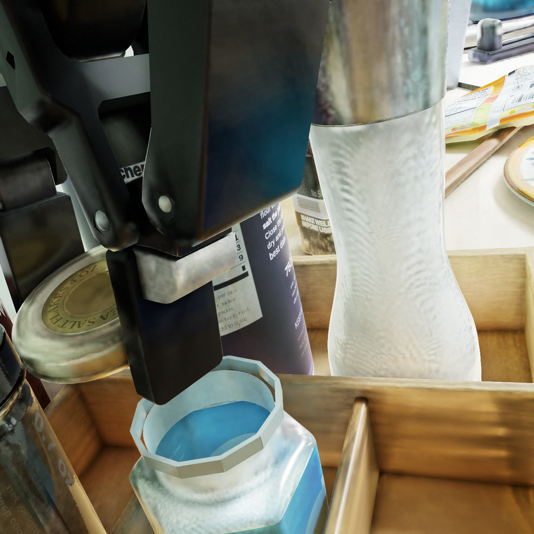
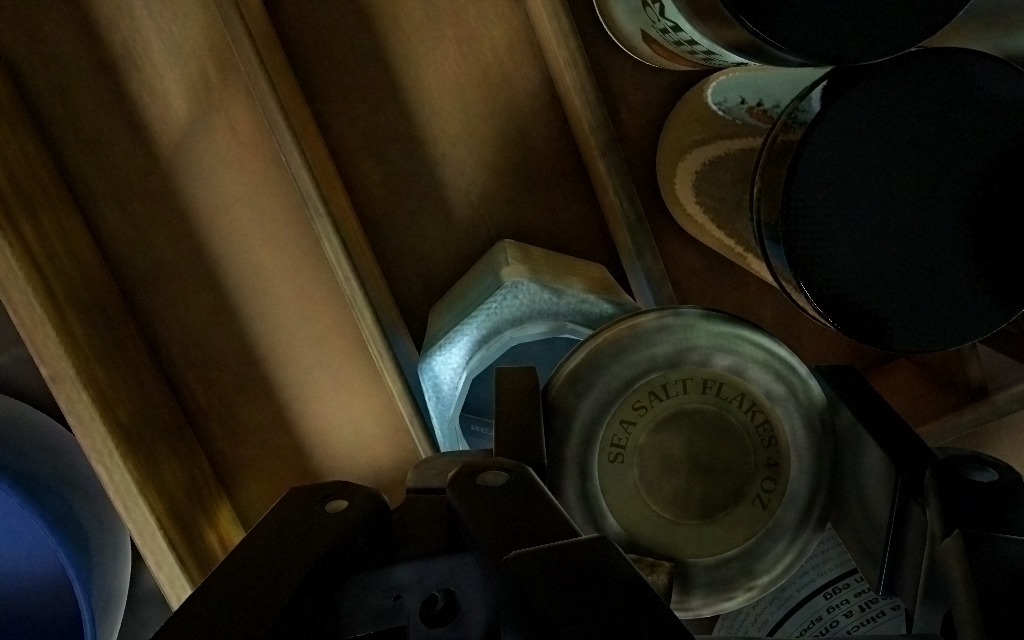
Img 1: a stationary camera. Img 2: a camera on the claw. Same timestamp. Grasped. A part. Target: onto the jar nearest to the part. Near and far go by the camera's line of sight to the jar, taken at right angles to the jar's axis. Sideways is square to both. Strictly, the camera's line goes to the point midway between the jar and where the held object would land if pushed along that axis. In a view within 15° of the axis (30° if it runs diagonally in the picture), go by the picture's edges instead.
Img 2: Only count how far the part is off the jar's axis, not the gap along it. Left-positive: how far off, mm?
-17.6 mm
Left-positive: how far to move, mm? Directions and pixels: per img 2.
17.6 mm
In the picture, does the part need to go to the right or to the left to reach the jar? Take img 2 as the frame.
It needs to go to the left.
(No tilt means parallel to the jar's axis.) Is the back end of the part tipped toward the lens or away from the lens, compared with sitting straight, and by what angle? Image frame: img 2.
Toward the lens, 9°
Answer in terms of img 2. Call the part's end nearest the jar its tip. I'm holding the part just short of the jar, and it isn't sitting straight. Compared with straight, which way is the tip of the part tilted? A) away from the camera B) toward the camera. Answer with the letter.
A
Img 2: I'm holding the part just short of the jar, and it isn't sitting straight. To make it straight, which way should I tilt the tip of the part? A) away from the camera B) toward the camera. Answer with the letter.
B
